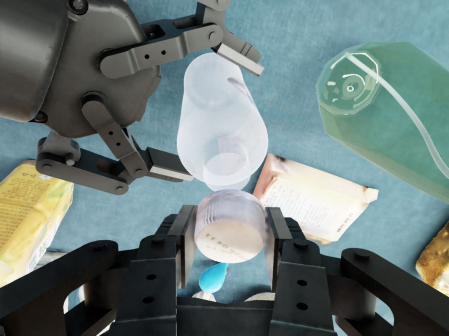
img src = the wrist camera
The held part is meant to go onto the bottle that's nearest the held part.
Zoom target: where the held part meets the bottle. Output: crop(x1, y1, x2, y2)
crop(160, 110, 310, 260)
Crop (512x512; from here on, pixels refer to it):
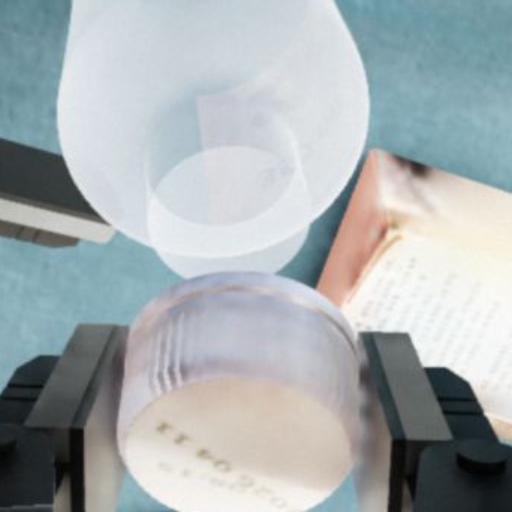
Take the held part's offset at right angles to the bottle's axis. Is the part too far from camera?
Yes
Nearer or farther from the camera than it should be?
farther
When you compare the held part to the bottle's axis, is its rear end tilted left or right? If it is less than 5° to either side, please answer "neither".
left
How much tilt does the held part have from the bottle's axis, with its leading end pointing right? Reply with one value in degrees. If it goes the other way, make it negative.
8
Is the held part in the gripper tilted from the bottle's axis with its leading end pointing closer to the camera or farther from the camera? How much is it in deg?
7° closer
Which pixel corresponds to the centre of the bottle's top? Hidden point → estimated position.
[229, 219]
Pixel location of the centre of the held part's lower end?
[241, 356]
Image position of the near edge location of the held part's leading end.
[223, 270]
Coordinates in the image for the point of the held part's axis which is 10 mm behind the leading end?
[240, 409]
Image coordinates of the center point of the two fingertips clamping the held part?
[240, 410]
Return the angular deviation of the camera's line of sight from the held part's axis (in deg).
46
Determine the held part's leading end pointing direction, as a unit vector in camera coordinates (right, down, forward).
[0.04, -0.61, 0.79]
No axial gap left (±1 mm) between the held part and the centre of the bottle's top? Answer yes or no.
no
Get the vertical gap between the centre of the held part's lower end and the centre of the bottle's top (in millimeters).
18.6
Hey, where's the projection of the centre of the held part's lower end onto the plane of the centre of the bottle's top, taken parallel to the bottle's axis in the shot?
[229, 283]
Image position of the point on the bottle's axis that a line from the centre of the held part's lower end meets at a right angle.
[242, 287]
